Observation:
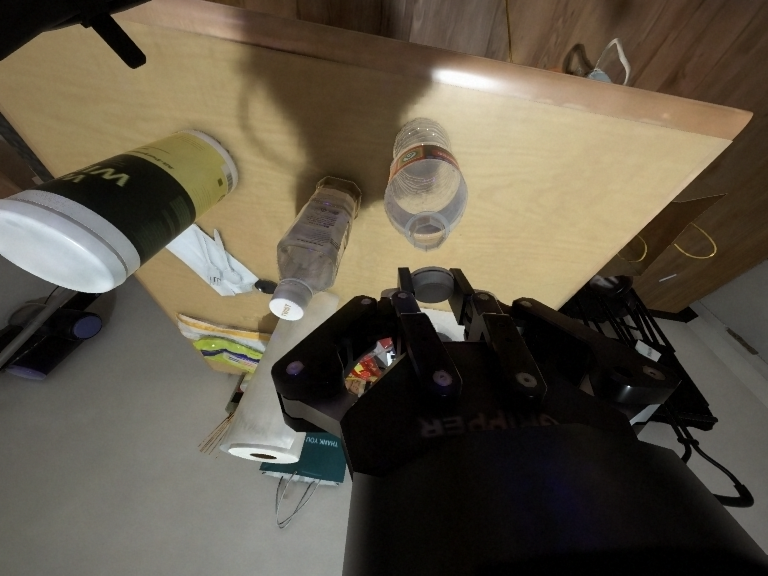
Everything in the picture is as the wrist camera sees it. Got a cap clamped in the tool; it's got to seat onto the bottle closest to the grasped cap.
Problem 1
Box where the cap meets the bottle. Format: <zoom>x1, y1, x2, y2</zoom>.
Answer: <zoom>370, 180, 480, 290</zoom>
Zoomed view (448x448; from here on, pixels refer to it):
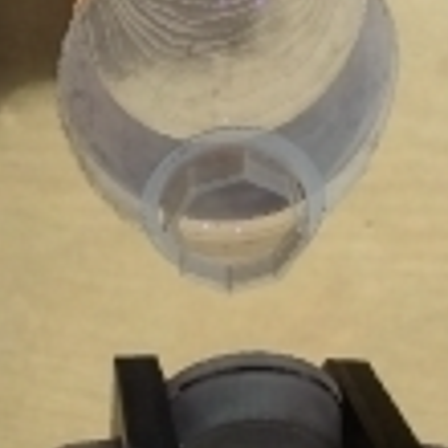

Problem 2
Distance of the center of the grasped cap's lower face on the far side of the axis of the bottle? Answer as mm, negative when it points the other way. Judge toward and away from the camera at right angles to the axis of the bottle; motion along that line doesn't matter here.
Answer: 15.7

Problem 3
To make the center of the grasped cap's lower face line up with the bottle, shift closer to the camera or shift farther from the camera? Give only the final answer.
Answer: Closer

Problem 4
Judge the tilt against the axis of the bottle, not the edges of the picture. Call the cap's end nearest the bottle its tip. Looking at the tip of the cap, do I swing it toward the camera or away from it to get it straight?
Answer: Away

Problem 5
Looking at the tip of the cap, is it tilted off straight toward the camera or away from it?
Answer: Toward
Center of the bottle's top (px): [236, 236]
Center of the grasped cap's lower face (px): [244, 405]
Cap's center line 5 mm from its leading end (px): [247, 430]
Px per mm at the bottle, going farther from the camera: 5.1
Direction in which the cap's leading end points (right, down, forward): [0.02, -0.81, 0.59]
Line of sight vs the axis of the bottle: 34°
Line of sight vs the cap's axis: 52°
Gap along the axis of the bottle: 24.3 mm
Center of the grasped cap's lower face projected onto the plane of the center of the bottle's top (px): [238, 311]
